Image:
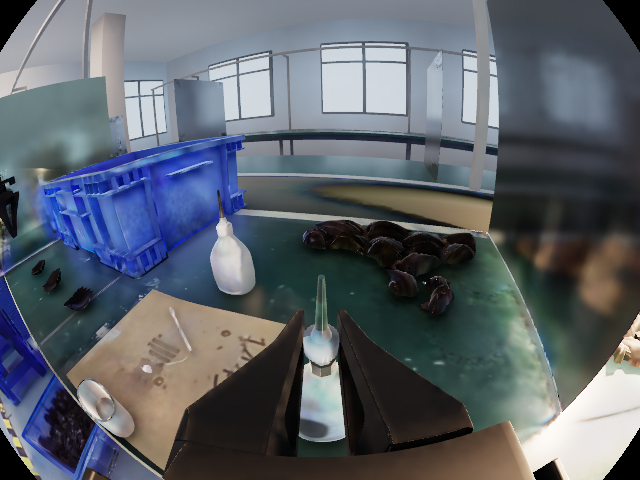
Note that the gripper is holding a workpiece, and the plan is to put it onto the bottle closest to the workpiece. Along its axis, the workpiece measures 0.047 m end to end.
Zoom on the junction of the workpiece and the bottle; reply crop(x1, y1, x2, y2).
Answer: crop(260, 270, 380, 390)
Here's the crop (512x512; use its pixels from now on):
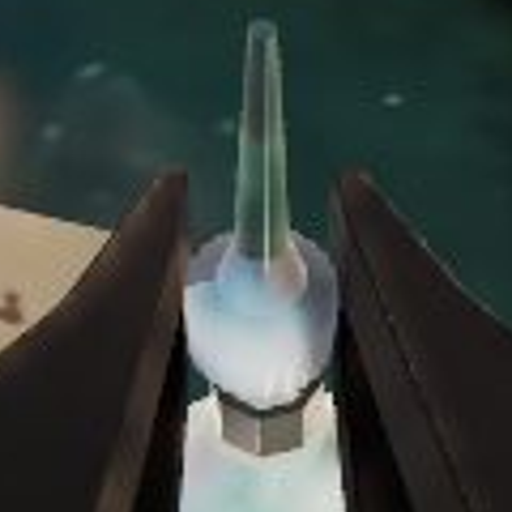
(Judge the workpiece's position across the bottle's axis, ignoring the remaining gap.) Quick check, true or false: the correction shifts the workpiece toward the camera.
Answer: True
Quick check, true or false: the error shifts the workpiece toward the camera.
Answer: False
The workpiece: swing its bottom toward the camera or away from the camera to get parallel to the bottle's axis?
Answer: Toward
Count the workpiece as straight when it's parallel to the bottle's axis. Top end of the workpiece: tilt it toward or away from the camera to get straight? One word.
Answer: away
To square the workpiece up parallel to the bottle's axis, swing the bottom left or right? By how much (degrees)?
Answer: 1° right
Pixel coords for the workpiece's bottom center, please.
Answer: (260, 334)
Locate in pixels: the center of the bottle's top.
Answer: (266, 374)
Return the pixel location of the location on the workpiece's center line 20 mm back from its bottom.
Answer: (261, 230)
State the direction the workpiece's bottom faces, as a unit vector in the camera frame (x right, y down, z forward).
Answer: [0.00, 0.81, 0.59]
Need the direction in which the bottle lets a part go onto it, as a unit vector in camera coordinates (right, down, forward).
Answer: [0.02, 0.89, 0.46]
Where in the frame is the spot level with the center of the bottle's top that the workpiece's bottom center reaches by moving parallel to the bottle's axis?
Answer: (261, 351)
